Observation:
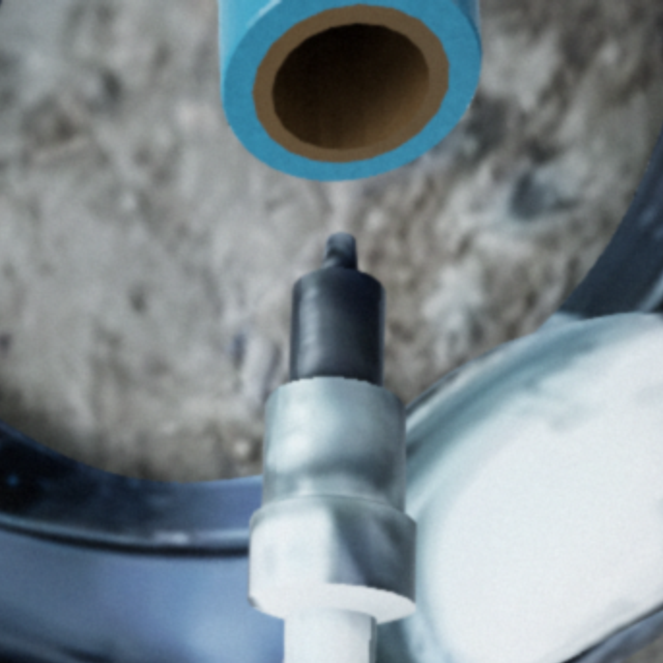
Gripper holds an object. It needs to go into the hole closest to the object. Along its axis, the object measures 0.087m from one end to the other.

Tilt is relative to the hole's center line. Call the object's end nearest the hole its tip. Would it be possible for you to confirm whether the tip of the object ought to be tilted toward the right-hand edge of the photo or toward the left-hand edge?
It ought to be tilted toward the left-hand edge.
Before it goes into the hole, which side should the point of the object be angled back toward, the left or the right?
It should be angled back toward the left.
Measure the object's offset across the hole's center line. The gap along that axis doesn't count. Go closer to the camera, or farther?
Farther.
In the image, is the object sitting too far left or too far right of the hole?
Left
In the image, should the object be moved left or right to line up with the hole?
Right
